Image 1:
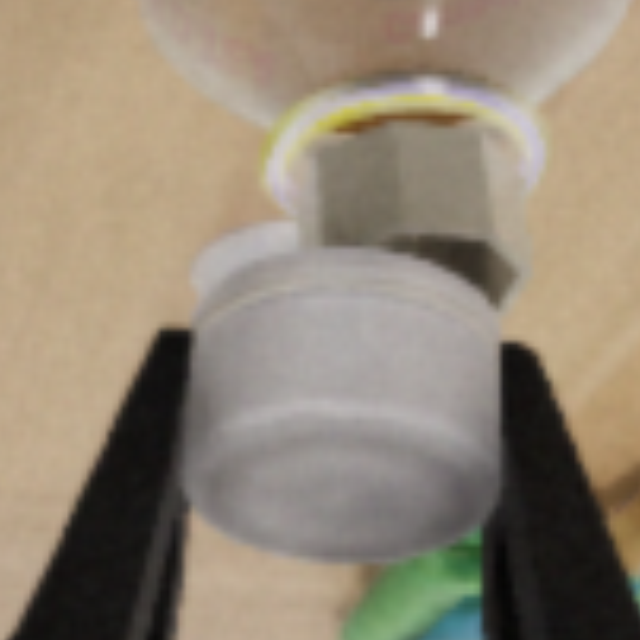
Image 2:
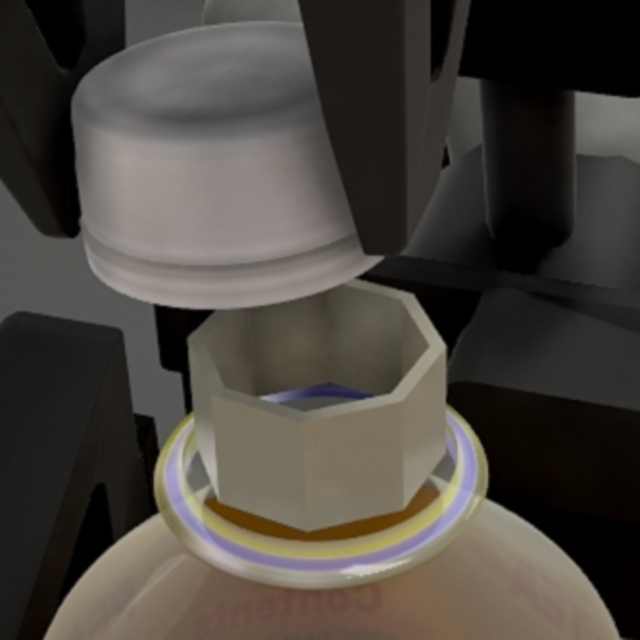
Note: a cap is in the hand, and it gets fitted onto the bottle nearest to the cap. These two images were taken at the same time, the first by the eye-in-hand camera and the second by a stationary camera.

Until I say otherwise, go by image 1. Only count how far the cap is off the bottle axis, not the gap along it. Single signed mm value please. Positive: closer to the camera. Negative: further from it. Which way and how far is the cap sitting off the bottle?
5.4
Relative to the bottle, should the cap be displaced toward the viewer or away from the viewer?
Away from the viewer
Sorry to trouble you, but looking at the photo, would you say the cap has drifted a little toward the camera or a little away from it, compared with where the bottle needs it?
toward
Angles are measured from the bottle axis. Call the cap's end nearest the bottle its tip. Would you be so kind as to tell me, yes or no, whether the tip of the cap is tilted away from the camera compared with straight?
Yes
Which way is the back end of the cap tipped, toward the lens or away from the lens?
Toward the lens
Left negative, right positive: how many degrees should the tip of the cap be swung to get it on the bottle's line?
-4°
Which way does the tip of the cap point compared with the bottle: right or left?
Right
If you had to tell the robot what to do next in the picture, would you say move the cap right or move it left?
I'd say move it right.
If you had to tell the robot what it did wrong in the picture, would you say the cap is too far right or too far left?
I'd say it's too far left.
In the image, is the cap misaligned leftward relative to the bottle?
Yes
